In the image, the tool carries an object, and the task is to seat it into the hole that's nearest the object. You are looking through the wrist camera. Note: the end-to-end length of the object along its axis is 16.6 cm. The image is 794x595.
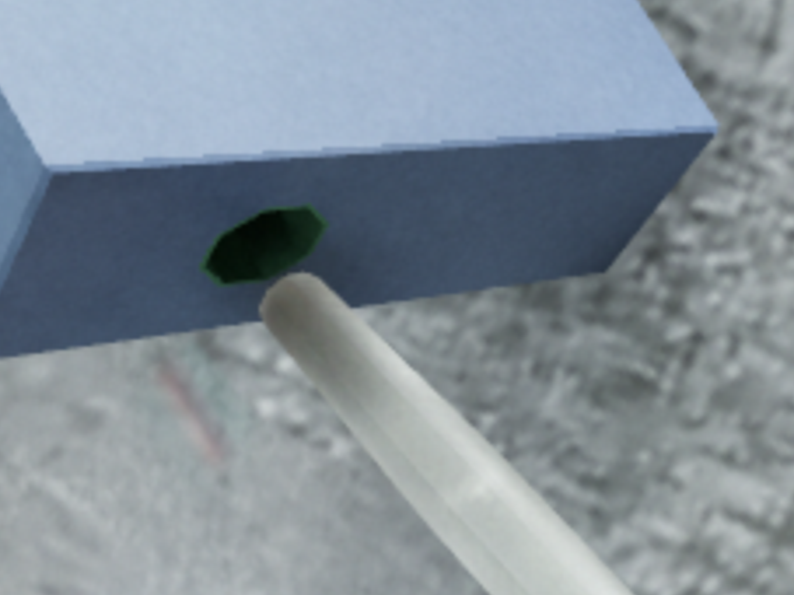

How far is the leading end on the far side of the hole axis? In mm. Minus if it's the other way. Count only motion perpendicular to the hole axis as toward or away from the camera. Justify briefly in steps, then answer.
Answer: Leading end at [285, 294], hole at [265, 245]
Gap along the axis ≈ 1.1 mm
Pushed straight in, it lands at [280, 285]
Its miss has a component of 42.3 px away from the camera
Scale that way ≈ 5.03 px/mm
Offset = 42.3 / 5.03 = 8.4 mm
So: 8.4

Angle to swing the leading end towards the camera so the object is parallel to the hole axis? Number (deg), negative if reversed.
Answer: 3

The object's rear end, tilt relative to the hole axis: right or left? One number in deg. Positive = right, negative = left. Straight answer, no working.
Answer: 11

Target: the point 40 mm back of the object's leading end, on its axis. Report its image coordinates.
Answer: [548, 580]

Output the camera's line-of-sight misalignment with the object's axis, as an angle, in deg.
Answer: 61 deg

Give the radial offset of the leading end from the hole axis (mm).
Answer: 8.4 mm
